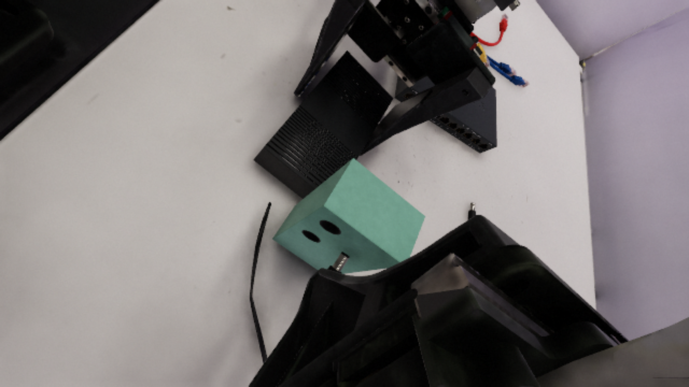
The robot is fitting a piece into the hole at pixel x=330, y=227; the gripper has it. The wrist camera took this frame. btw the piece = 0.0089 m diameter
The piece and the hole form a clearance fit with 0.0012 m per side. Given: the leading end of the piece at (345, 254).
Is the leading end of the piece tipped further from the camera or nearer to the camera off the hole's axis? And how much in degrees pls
23° nearer
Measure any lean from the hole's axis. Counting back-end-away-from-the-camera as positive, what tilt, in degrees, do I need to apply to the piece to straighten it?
-23 degrees
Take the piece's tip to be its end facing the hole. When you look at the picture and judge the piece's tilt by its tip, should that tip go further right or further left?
The tip should go further left.
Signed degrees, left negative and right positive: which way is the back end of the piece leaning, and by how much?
-5°
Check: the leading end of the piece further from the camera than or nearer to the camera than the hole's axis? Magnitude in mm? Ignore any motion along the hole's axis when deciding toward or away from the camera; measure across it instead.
15.7 mm further
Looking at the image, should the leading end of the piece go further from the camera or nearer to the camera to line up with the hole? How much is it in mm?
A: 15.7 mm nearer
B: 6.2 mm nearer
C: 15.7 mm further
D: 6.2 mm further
A
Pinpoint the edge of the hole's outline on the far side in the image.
(328, 231)
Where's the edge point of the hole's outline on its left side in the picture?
(320, 222)
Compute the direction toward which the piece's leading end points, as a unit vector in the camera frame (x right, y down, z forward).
[0.55, -0.82, 0.12]
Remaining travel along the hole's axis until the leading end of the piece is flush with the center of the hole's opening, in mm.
3.1 mm
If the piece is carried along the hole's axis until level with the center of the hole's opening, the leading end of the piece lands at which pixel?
(348, 249)
